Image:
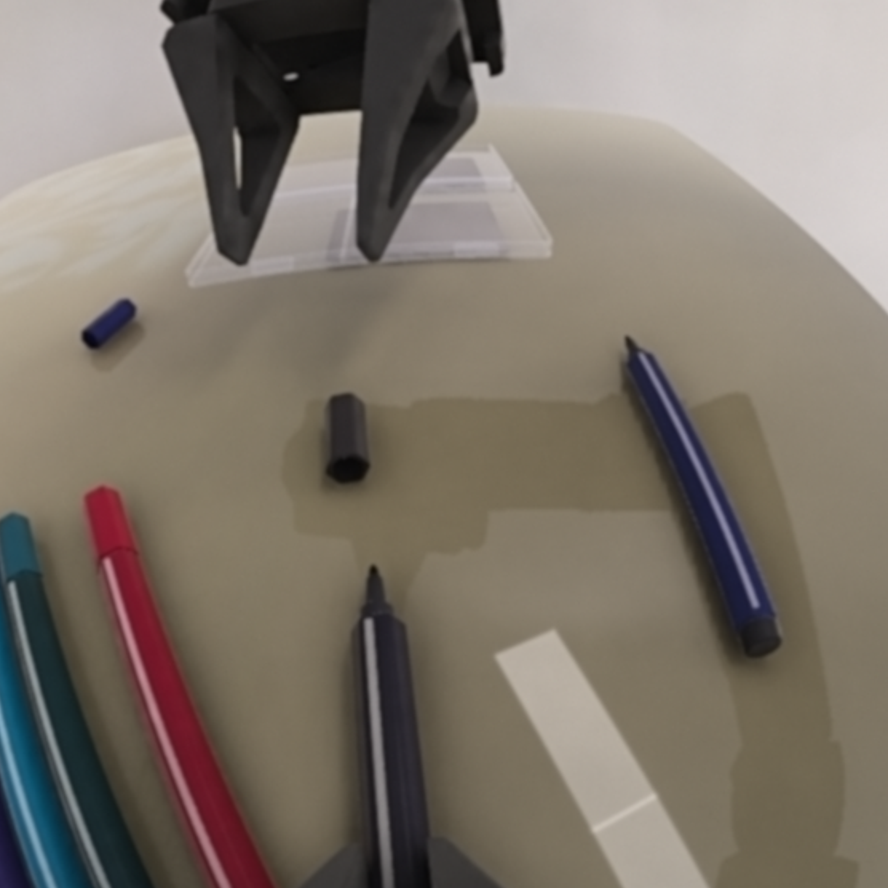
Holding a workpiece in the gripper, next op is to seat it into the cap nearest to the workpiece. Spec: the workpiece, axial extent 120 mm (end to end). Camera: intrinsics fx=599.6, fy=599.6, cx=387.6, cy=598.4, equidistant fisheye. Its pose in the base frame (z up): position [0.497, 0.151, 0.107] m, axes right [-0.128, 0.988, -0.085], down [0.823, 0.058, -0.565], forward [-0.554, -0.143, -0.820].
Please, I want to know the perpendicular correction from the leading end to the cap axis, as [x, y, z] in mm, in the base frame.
[0.9, -4.1, -0.2]
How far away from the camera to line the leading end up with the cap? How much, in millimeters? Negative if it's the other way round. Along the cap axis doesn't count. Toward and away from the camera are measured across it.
0.5
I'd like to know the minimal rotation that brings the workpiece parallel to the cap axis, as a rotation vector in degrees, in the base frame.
[-1, 6, 0]
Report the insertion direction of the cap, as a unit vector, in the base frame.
[-0.98, -0.21, 0.00]
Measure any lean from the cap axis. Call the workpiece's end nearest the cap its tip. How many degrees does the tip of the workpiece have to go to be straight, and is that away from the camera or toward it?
6.3°, toward the camera
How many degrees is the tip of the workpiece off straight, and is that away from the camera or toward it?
6.3°, away from the camera
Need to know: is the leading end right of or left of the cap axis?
Right
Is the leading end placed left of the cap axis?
No
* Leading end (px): (373, 564)
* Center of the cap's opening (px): (347, 469)
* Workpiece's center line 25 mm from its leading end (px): (381, 659)
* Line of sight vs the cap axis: 42.6 degrees
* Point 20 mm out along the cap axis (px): (351, 529)
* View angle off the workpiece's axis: 45.5 degrees
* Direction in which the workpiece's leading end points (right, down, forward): [-0.08, -0.75, 0.66]
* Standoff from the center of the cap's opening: 31.0 mm
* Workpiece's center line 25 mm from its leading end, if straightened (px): (381, 667)
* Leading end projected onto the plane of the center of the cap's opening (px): (364, 466)
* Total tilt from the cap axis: 6.3 degrees
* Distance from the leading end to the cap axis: 4.2 mm
